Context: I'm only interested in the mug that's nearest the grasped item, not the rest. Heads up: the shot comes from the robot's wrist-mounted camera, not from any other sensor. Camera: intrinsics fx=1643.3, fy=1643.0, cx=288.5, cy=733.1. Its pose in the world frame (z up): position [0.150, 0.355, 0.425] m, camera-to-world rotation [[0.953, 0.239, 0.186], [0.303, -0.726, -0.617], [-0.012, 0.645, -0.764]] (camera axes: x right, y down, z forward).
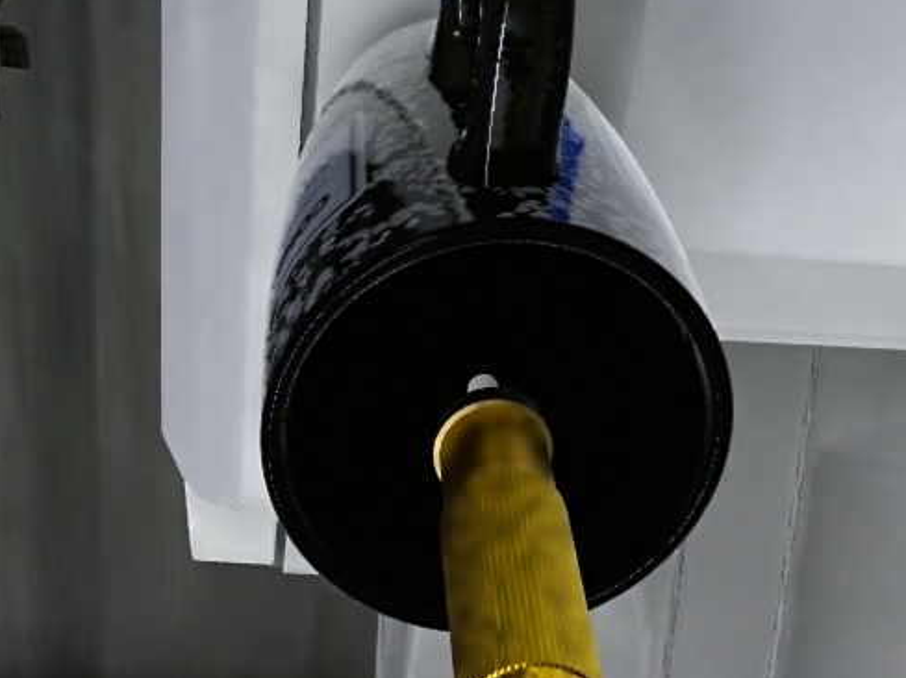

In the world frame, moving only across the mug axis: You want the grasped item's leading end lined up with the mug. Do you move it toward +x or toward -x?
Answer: +x
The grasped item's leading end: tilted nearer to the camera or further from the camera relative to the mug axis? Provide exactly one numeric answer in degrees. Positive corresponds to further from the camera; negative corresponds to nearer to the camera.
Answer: 1
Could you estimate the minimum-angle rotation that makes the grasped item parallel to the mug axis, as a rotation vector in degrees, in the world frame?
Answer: [1, 1, 0]
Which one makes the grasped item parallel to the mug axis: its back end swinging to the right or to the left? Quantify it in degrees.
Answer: 0°
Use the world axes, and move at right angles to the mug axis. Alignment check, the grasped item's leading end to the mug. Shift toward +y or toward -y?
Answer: -y
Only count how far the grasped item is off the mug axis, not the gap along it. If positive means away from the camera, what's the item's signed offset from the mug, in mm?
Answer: -14.3 mm
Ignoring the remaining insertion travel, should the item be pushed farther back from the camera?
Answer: Yes.
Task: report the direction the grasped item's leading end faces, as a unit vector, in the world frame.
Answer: [0.01, -0.01, -1.00]
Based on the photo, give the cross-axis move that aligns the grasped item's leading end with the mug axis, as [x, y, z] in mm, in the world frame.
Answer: [7.5, -12.1, 0.0]
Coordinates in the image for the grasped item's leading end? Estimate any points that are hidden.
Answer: (482, 387)
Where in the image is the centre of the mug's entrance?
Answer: (495, 449)
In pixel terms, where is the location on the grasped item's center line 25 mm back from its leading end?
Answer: (493, 457)
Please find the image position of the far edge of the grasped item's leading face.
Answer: (485, 400)
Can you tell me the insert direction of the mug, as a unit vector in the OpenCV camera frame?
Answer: [0.01, -0.64, 0.76]
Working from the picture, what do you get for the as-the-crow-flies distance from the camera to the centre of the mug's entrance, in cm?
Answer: 31.1 cm
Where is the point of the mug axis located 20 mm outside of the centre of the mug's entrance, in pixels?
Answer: (504, 507)
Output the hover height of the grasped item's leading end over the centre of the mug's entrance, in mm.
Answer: 2.0
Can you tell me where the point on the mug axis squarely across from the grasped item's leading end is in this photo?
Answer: (495, 454)
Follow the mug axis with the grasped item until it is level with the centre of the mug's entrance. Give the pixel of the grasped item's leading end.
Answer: (482, 381)
